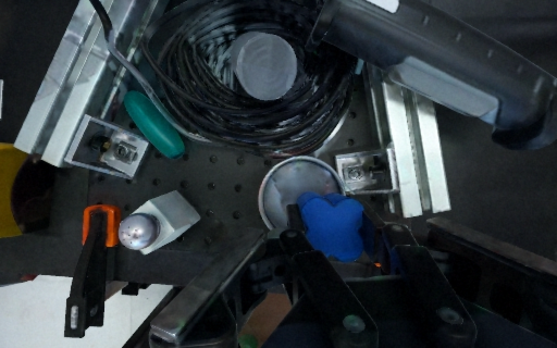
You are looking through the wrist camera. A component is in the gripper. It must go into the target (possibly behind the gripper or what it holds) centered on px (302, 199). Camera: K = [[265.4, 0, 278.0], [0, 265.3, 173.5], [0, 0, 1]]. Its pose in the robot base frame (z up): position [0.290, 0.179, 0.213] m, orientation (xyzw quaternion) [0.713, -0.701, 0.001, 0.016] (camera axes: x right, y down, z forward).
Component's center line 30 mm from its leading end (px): (329, 226)
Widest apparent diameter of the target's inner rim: 79 px
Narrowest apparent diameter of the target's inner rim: 78 px
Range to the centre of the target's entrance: 19.6 cm
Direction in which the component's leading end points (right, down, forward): [-0.02, -0.01, 1.00]
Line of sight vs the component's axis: 14 degrees
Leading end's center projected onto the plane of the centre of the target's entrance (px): (319, 216)
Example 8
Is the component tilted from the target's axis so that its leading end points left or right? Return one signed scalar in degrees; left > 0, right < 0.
0
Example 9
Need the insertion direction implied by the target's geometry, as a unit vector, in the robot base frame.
[0.00, 0.00, -1.00]
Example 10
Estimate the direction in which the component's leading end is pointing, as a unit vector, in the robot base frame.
[-0.01, -0.01, -1.00]
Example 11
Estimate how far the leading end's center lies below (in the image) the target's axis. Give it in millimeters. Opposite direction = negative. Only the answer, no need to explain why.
12
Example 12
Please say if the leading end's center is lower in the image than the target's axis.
Yes
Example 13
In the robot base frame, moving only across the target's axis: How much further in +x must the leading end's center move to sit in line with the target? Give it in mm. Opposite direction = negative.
12
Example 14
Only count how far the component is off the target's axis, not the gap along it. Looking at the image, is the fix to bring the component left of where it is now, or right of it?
The fix is to bring it left.
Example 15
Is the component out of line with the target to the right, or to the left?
right
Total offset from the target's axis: 18 mm
